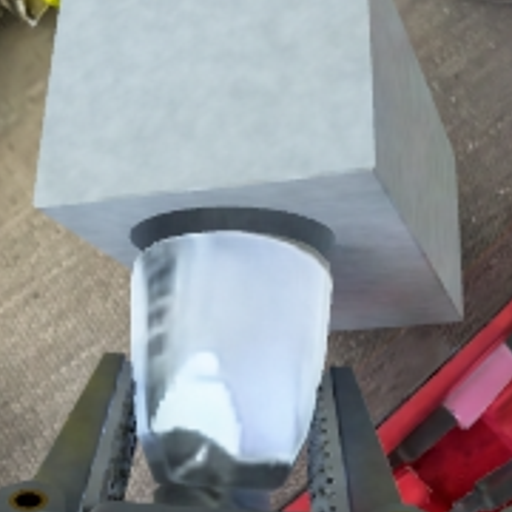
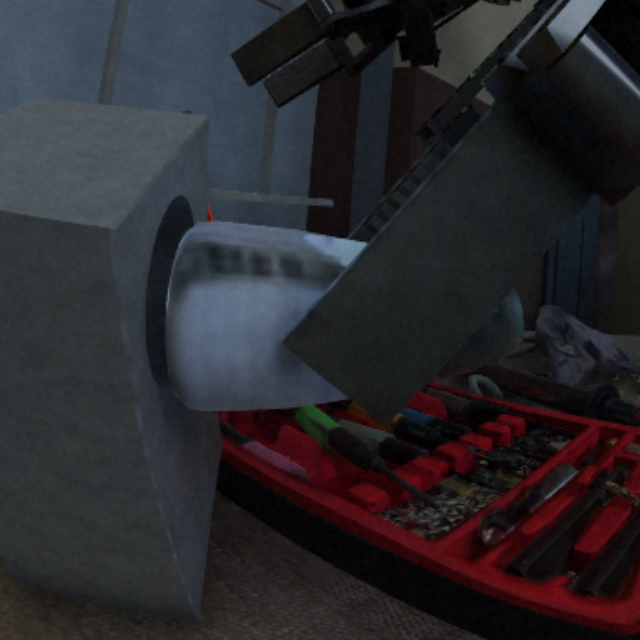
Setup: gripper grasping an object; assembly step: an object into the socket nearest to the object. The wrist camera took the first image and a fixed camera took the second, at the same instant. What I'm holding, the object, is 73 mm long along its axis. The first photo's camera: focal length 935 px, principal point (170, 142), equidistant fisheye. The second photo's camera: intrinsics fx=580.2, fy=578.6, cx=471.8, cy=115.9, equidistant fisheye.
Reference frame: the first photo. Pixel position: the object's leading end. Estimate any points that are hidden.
(231, 259)
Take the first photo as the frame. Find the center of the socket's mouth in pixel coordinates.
(231, 240)
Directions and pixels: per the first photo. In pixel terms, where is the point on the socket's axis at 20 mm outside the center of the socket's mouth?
(227, 331)
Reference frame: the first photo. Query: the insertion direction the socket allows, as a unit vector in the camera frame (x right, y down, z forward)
[0.06, -0.91, 0.42]
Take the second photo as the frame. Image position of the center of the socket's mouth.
(174, 291)
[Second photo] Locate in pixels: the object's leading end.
(186, 312)
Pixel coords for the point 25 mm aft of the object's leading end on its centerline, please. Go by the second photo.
(301, 322)
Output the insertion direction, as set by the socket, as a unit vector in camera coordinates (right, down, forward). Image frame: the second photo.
[-0.96, -0.10, -0.25]
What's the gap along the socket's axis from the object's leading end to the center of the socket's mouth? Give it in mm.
2.9 mm
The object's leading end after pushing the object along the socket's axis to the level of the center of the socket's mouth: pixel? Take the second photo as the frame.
(174, 311)
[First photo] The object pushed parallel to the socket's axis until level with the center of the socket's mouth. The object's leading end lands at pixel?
(232, 247)
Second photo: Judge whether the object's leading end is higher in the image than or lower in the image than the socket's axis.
lower
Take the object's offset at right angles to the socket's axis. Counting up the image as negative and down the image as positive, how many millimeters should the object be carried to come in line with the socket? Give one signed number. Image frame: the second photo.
-4.3 mm
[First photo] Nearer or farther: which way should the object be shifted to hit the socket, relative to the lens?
Nearer
